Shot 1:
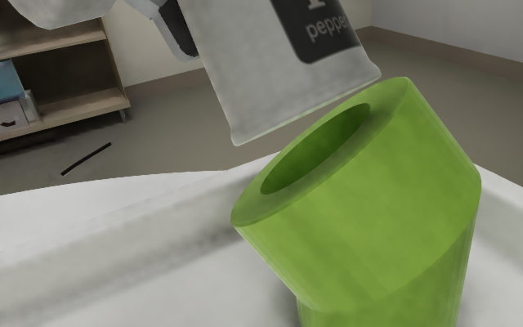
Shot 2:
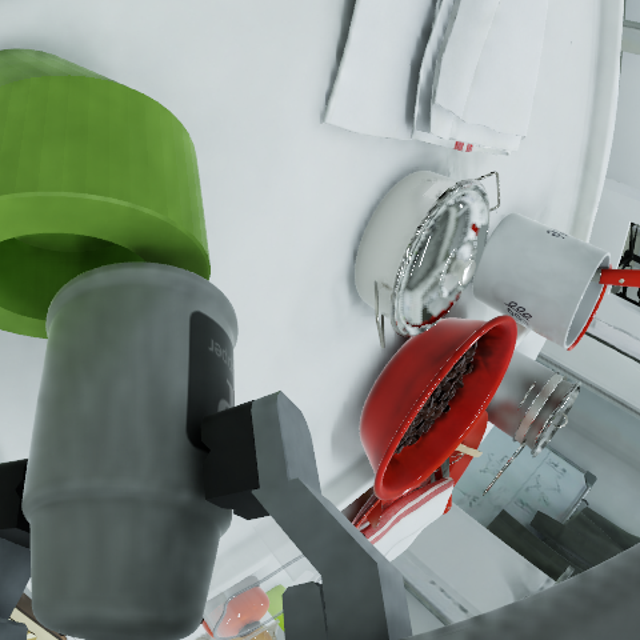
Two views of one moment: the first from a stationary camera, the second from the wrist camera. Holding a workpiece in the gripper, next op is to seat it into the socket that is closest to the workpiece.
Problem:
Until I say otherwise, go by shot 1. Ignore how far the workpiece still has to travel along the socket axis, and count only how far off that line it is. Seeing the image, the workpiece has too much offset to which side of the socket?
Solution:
The right

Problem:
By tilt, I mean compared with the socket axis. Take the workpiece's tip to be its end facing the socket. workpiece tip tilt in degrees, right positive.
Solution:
-14

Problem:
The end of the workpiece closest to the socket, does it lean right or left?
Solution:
It leans left.

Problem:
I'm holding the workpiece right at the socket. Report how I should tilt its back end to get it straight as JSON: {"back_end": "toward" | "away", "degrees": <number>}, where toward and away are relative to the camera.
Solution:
{"back_end": "toward", "degrees": 9}

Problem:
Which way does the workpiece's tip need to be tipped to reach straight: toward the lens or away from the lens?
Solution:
Away from the lens, by 9°.

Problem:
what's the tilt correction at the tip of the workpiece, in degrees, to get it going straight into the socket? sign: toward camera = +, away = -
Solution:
-9°

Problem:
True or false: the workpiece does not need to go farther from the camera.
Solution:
False
